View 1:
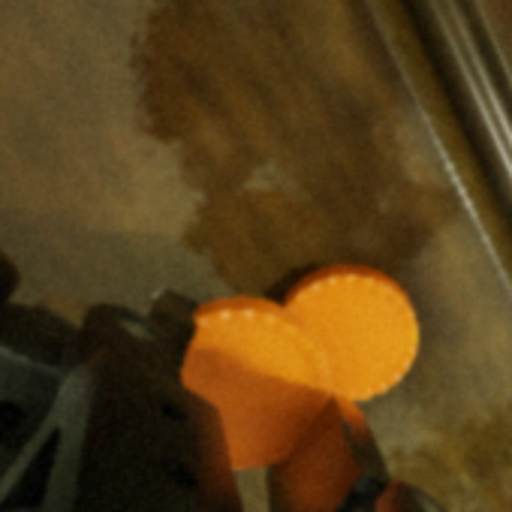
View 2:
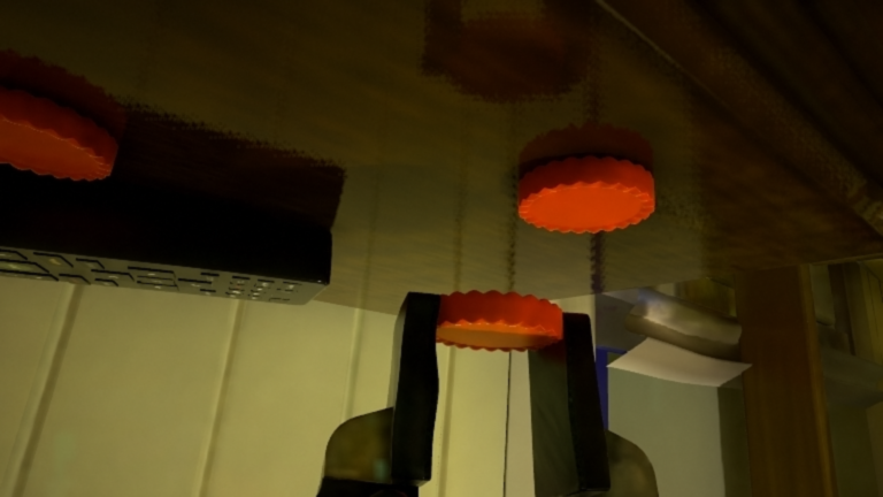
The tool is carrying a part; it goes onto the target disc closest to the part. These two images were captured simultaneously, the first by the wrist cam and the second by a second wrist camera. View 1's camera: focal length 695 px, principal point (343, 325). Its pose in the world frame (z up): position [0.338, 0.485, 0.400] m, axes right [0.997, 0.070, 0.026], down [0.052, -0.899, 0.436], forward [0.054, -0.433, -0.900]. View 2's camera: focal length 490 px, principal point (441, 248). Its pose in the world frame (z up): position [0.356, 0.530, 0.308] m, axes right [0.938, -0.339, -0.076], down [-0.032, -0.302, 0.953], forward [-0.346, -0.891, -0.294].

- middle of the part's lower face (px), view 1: (243, 376)
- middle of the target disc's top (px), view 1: (347, 341)
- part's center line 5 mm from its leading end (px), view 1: (241, 388)
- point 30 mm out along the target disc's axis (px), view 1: (352, 416)
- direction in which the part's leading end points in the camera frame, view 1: [-0.06, -0.37, 0.93]
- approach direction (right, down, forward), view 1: [-0.03, -0.44, 0.90]
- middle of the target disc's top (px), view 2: (583, 212)
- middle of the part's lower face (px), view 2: (492, 309)
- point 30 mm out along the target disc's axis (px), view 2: (585, 336)
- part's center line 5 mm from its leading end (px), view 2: (491, 330)
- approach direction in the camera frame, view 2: [0.08, -0.95, 0.29]
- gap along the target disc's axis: 25.0 mm
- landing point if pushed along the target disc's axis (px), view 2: (497, 210)
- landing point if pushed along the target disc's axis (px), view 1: (255, 318)
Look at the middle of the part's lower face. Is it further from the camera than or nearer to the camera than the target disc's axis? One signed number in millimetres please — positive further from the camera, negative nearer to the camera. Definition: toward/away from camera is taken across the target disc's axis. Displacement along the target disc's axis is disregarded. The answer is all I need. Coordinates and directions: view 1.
-4.1
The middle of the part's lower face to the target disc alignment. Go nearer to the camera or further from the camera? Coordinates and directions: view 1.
further
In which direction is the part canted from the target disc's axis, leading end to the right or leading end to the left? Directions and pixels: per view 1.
left
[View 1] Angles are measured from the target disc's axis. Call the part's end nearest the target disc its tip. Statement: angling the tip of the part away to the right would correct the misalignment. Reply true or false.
true
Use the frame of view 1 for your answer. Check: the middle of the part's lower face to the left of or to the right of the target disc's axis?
left
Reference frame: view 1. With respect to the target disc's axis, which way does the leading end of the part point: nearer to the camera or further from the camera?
further
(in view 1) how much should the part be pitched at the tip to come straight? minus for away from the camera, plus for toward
+4.4°
